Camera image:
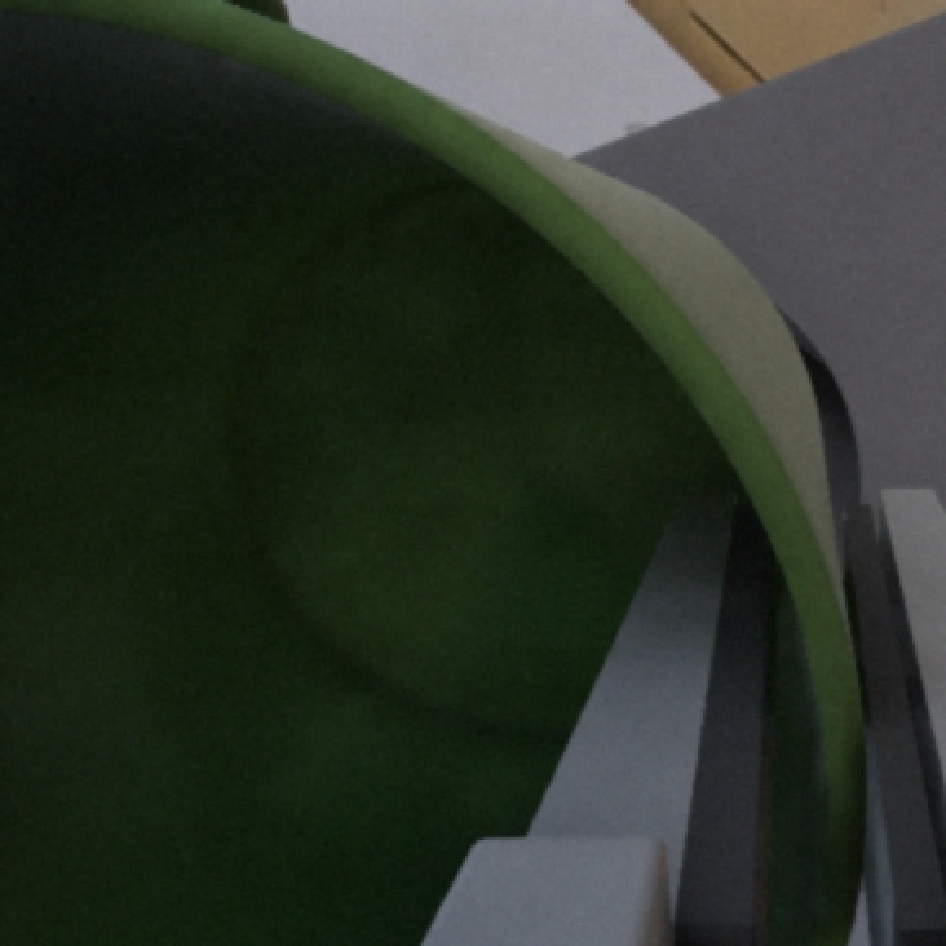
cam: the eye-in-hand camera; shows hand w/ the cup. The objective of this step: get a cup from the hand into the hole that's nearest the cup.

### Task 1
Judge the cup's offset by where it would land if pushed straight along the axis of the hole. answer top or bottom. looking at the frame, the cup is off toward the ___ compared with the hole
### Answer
bottom

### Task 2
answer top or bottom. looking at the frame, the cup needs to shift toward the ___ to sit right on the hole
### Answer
top

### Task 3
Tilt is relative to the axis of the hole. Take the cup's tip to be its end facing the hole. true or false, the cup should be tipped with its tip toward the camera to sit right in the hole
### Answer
true

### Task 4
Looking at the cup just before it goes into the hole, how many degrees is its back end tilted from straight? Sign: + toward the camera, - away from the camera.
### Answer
+18.4°

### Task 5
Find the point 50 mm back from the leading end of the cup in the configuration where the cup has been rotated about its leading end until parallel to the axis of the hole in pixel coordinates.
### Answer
(269, 368)

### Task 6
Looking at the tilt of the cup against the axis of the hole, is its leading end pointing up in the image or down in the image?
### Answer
Up

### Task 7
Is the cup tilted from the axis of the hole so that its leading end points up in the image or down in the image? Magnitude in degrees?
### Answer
Up, 15.3°

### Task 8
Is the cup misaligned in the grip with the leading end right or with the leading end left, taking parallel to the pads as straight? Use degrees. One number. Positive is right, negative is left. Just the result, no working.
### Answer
0.4

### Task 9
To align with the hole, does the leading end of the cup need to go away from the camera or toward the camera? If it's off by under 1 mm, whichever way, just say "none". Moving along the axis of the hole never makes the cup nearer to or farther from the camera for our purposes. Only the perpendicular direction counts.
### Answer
none

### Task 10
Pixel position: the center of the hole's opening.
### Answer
(617, 494)

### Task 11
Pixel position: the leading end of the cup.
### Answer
(533, 467)

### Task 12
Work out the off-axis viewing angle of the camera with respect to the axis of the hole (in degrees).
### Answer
23.1°

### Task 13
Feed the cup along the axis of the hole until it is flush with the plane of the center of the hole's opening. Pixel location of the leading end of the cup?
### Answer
(618, 499)
